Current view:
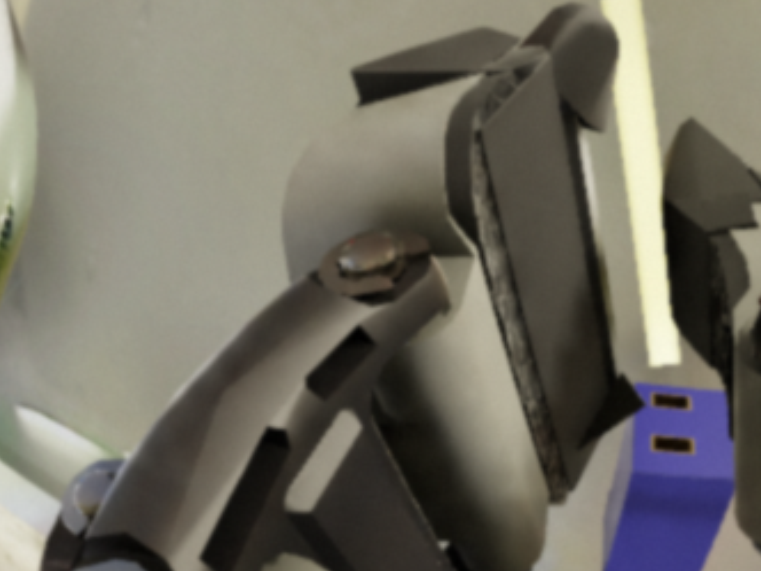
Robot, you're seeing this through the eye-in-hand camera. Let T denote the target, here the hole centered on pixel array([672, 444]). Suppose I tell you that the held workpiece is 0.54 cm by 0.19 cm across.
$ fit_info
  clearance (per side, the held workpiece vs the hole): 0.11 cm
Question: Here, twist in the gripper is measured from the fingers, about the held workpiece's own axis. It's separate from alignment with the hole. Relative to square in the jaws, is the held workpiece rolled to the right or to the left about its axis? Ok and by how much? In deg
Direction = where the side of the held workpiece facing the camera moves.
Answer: Hard to tell from this view: somewhere between 7 degrees left and 24 degrees right. I'd look again from closer, or from another side.
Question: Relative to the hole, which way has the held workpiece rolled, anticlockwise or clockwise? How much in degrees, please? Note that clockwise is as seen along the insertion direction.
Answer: Can't tell exactly from this view: probably between 13 degrees clockwise and 17 degrees anticlockwise. A closer look or another angle would help.
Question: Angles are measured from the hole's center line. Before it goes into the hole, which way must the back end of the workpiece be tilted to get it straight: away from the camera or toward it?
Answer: The back end must be tilted 8° away from the camera.
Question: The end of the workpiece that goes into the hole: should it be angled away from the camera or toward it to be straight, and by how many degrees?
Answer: Toward the camera, 8°
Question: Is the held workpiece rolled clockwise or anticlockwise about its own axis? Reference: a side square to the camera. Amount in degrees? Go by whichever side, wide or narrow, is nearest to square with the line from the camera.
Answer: Unclear from this view: probably between 13 degrees clockwise and 17 degrees anticlockwise. I'd look again from closer, or from another side.
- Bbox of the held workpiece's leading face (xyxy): [649, 356, 680, 366]
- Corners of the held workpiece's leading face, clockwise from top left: (649, 359), (679, 356), (680, 362), (650, 366)
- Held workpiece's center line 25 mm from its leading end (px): (652, 249)
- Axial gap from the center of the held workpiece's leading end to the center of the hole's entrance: 21.5 mm
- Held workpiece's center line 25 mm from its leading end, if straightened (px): (691, 242)
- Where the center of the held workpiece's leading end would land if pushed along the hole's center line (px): (644, 442)
